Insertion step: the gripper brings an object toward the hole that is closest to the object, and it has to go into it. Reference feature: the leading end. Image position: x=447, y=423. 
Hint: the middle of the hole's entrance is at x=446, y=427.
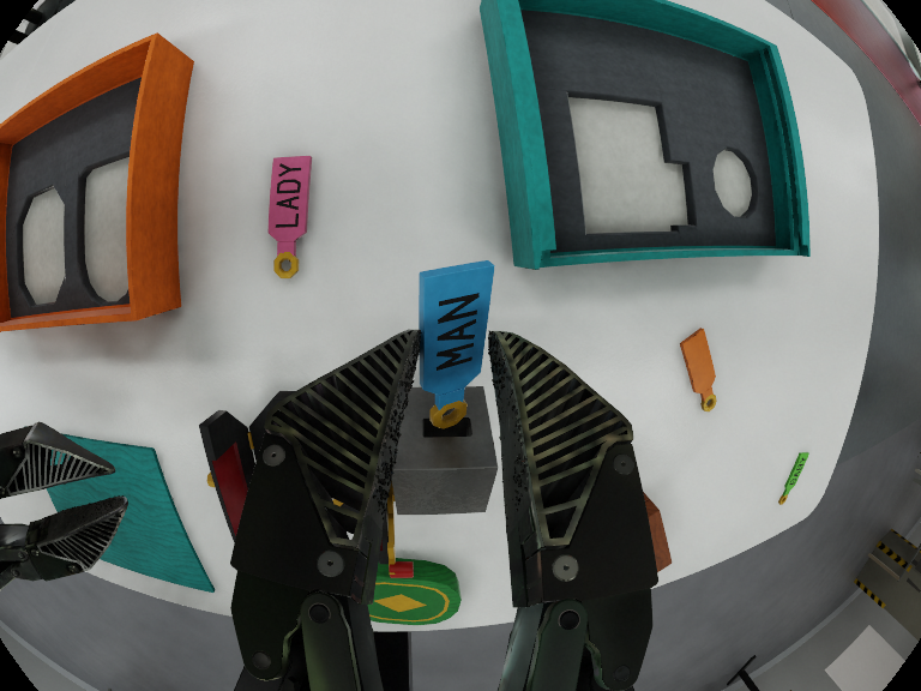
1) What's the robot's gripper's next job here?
Twist the object 22° clockwise, as seen from its rear end. Then guide it straight in.

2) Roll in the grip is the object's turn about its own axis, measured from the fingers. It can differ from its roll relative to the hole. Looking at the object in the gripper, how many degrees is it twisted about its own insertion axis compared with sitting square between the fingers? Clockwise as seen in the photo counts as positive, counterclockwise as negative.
-28°

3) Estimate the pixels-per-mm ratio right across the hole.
2.5

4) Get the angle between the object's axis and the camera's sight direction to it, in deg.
39°

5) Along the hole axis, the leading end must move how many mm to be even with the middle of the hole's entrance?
1.5 mm
